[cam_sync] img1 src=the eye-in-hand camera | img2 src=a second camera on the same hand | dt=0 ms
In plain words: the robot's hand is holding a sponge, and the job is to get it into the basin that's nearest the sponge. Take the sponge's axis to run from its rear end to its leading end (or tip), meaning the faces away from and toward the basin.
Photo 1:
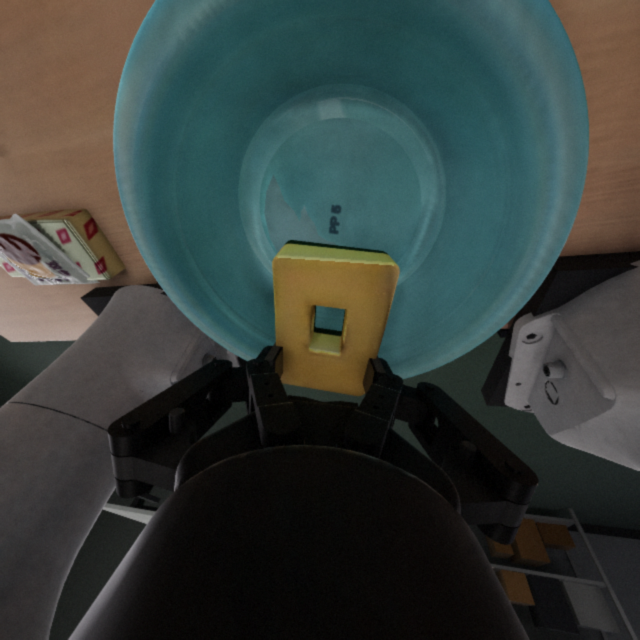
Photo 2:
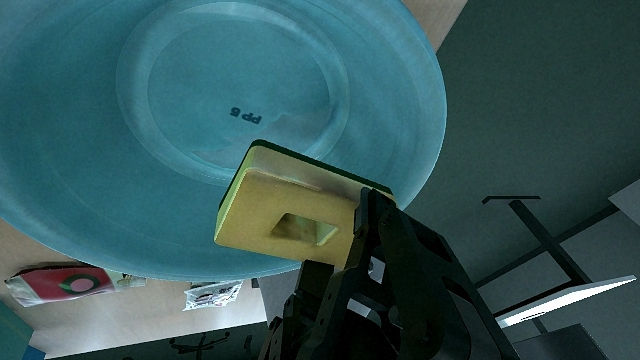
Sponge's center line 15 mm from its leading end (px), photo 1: [328, 325]
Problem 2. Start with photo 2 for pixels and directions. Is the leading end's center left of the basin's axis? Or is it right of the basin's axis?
Right
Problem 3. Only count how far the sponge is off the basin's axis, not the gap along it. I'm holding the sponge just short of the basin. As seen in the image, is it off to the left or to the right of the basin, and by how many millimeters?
To the right, 33 mm
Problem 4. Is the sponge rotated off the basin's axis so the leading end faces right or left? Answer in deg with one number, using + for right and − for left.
7
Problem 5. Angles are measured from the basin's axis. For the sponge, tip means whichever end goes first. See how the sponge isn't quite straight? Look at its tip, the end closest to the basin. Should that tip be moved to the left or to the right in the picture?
Left
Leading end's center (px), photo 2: [306, 197]
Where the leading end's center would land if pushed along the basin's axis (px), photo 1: [331, 306]
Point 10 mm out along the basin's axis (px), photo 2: [254, 197]
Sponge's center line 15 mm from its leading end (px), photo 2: [308, 215]
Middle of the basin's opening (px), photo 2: [253, 185]
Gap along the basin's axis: 9 mm
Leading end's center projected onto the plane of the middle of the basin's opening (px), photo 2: [304, 188]
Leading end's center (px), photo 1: [330, 313]
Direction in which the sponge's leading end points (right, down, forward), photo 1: [0.12, -0.55, 0.83]
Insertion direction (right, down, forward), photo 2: [-0.22, -0.74, 0.63]
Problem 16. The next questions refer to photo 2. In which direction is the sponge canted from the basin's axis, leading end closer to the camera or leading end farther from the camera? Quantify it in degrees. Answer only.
5° farther
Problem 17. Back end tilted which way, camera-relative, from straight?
Toward the camera.
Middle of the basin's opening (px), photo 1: [324, 263]
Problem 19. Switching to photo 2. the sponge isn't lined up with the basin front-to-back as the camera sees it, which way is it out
back, away from the camera
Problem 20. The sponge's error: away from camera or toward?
Away from the camera.
